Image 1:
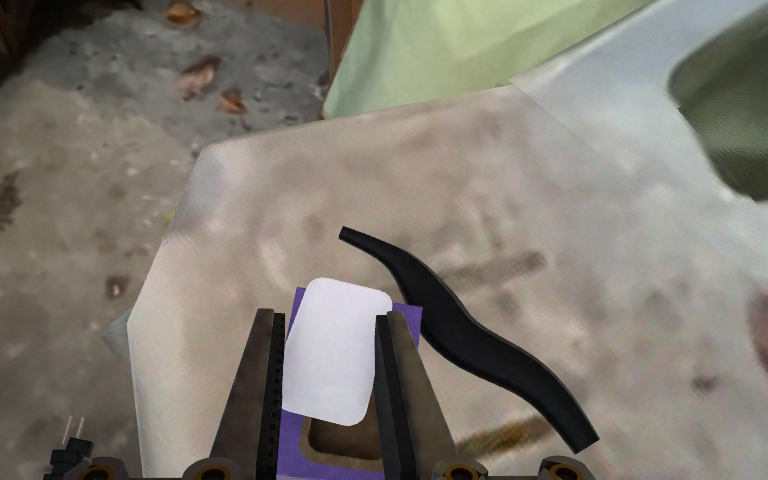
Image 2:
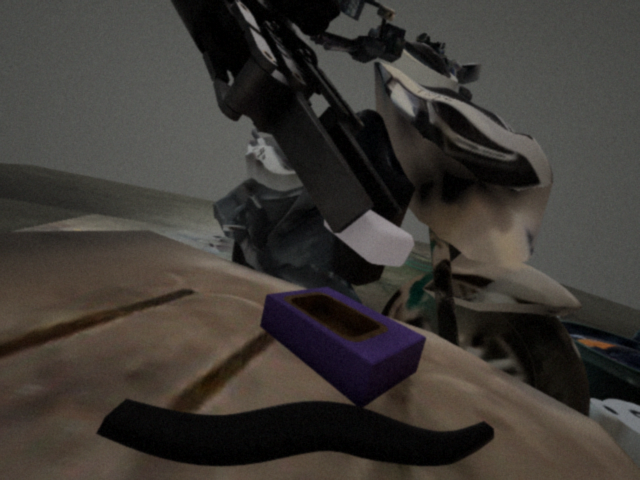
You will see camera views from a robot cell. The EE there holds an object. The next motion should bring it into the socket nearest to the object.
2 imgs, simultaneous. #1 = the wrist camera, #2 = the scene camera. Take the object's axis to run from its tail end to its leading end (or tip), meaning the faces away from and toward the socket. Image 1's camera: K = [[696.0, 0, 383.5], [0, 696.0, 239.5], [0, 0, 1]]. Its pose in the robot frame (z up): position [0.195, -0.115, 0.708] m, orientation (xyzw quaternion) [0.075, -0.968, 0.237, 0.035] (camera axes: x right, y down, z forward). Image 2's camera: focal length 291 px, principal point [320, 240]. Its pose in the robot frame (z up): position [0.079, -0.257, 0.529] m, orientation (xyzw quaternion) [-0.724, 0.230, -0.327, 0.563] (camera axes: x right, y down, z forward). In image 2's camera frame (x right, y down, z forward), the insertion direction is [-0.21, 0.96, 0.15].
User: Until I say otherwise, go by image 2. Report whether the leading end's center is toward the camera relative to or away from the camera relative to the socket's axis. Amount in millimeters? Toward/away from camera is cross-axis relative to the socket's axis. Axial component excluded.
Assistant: 7.1 mm away

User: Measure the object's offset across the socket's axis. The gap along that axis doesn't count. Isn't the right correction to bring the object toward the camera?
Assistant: Yes

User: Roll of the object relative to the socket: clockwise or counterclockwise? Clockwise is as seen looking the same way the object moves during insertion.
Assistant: clockwise

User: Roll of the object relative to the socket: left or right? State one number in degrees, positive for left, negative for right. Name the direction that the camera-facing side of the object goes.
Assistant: +6

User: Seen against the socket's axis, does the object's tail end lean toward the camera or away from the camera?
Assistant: toward

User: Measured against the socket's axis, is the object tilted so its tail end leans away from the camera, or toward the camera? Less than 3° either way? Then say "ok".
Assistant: toward

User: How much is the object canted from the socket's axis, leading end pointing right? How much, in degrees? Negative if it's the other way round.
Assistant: -13

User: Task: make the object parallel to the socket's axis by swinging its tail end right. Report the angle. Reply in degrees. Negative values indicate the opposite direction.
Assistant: -13

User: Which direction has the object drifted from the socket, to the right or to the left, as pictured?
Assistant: It has drifted to the right.

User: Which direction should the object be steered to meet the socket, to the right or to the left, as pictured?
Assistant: It should be steered to the left.

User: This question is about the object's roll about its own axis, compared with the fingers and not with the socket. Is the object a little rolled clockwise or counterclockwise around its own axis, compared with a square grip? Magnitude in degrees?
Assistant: 15° clockwise
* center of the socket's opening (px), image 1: [354, 394]
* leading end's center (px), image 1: [333, 362]
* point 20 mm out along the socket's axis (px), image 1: [359, 378]
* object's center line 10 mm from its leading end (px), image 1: [335, 343]
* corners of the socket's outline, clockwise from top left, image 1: [325, 332], [401, 344], [386, 462], [304, 450]
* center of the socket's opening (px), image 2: [334, 312]
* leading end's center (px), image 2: [359, 245]
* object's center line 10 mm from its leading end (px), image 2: [369, 227]
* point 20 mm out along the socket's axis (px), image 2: [343, 273]
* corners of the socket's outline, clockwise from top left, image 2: [286, 299], [322, 293], [384, 326], [349, 339]
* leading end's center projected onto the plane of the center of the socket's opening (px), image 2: [344, 309]
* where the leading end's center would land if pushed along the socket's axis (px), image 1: [330, 392]

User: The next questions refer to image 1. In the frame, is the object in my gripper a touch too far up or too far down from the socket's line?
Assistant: up

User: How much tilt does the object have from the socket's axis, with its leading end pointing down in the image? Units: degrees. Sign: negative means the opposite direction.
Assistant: +15

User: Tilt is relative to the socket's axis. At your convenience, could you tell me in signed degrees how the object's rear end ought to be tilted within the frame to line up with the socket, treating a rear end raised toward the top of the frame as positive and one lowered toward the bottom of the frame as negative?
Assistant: -15°
